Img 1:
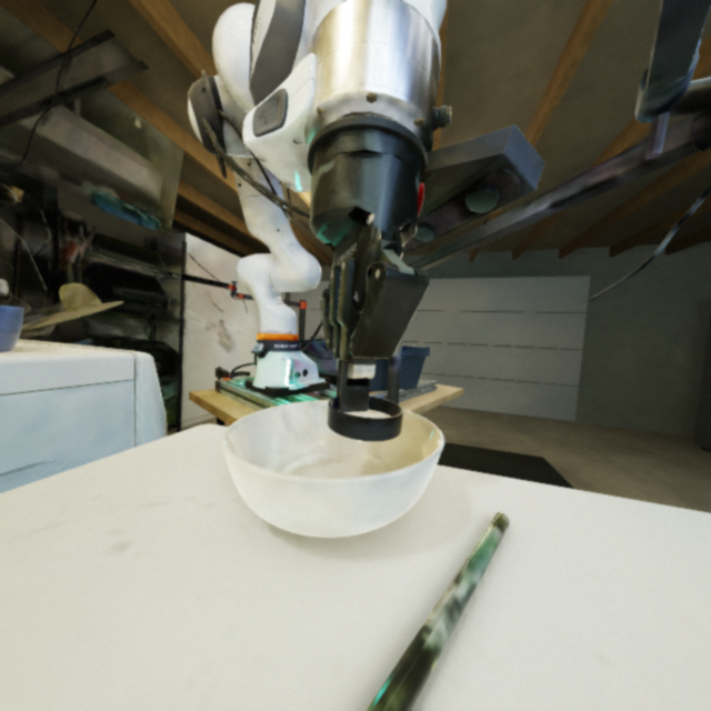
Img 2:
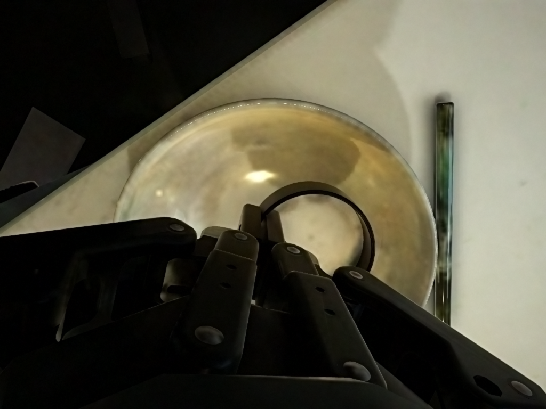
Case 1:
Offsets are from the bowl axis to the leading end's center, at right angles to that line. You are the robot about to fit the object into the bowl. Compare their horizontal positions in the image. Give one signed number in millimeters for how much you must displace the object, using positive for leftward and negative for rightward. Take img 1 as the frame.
+19 mm

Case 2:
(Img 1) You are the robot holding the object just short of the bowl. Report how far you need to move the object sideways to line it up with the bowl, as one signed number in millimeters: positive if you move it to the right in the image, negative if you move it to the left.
-19 mm

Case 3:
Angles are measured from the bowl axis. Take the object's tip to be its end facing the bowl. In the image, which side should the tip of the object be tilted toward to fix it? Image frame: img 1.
Right

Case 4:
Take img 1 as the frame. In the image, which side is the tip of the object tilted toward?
Left

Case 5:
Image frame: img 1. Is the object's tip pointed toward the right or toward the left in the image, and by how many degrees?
Toward the left, 3°

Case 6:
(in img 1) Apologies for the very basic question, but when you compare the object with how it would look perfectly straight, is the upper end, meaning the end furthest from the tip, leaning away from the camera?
No

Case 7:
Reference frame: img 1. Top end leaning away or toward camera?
toward

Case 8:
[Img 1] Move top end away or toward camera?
away

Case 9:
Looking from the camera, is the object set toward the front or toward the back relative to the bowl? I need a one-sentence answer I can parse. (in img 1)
It is set toward the front.
